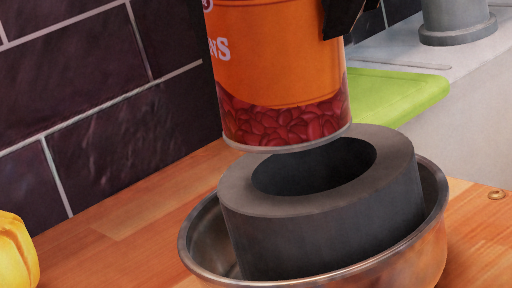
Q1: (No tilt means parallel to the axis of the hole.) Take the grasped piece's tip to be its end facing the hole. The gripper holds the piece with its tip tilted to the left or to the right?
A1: The tip is tilted to the left.

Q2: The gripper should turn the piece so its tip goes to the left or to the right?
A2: So the tip goes to the right.

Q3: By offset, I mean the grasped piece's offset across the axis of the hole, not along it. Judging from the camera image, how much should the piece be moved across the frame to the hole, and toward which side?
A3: 5.6 mm toward the right

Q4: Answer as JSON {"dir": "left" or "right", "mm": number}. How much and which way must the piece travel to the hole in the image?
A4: {"dir": "right", "mm": 5.6}

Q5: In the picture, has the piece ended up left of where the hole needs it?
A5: Yes

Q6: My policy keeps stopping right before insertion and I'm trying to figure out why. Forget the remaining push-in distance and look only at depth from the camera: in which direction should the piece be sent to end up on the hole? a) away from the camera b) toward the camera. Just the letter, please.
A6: a

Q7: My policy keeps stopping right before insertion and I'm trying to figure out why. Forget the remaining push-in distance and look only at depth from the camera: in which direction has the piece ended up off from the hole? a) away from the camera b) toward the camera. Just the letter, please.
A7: b

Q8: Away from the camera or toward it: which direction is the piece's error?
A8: Toward the camera.
